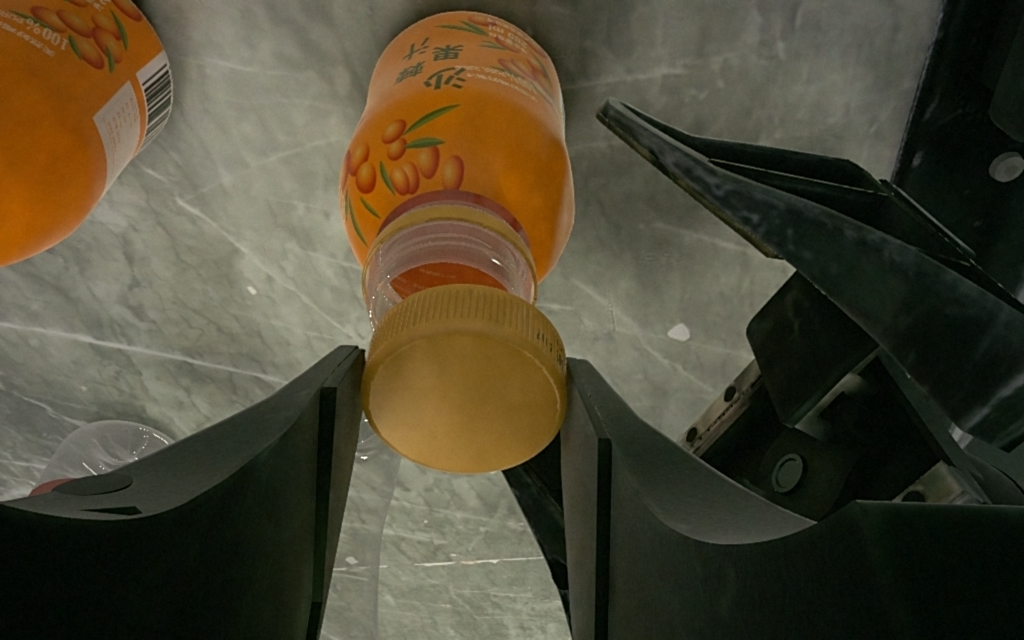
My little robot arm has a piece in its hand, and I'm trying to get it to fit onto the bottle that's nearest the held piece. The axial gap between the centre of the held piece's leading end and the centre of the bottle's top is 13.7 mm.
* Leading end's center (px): (467, 364)
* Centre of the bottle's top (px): (447, 320)
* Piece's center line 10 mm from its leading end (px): (464, 398)
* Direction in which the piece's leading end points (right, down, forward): [0.02, -0.61, 0.79]
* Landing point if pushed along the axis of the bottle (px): (470, 321)
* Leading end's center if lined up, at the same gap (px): (443, 364)
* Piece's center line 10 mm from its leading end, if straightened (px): (466, 399)

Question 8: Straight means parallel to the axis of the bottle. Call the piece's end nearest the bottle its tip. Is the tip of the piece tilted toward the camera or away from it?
away

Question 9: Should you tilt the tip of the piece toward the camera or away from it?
toward

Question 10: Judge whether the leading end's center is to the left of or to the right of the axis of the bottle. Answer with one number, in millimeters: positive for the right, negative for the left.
5.0

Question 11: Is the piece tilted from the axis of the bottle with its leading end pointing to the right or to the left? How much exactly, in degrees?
2 degrees right
